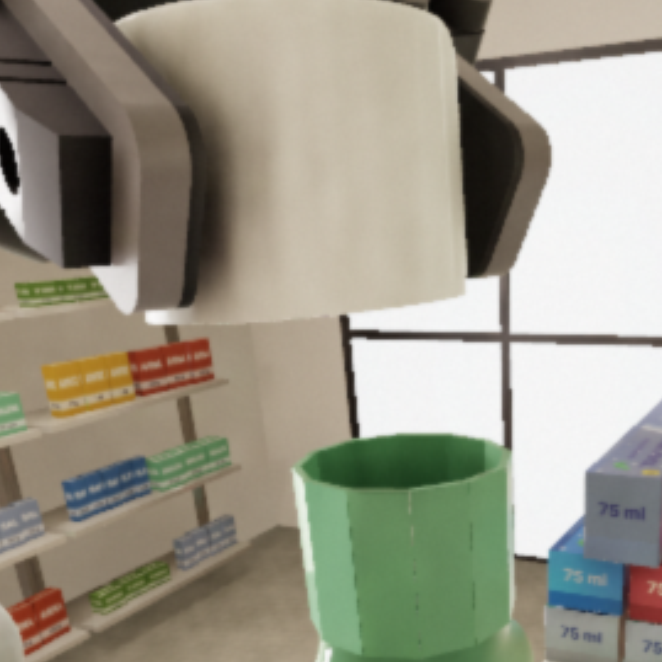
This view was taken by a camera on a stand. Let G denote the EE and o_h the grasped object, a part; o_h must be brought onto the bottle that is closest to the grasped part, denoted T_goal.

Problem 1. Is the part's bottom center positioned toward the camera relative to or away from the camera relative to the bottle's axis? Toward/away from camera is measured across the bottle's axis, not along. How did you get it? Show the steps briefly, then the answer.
Bottom at (312, 307), bottle at (402, 458)
Gap along the axis ≈ 27.4 mm
Pushed straight on, it lands at (333, 497)
Its miss has a component of 33.8 px toward the camera
Scale that way ≈ 1.76 px/mm
Offset = 33.8 / 1.76 = 19.2 mm
Answer: toward
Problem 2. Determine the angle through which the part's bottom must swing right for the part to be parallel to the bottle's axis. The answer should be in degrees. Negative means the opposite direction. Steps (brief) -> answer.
Bottom at (312, 307)
30 mm back along its center line: (279, 55)
If it were straight, that would be at (285, 53)
The difference has a component of 6.0 px left
At about 8.24 px/mm, that's 6.0 / 8.24 = 0.7 mm
Its rear end leans asin(0.7 / 30) = 1° that way, so its bottom points right
Answer: -1
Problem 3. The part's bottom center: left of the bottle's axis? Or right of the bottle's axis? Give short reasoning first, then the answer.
Bottom at (312, 307), bottle at (402, 458)
Gap along the axis ≈ 27.4 mm
Pushed straight on, it lands at (333, 497)
Its miss has a component of 72.2 px left
Scale that way ≈ 6.27 px/mm
Offset = 72.2 / 6.27 = 11.5 mm
Answer: left
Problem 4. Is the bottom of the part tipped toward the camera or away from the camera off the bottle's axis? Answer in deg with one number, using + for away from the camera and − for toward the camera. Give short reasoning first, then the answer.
Bottom at (312, 307)
30 mm back along its center line: (279, 55)
If it were straight, that would be at (285, 53)
The difference has a component of 1.1 px away from the camera
At about 1.59 px/mm, that's 1.1 / 1.59 = 0.7 mm
Its rear end leans asin(0.7 / 30) = 1° that way, so its bottom points toward the camera
Answer: -1
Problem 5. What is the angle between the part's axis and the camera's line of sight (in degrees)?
86
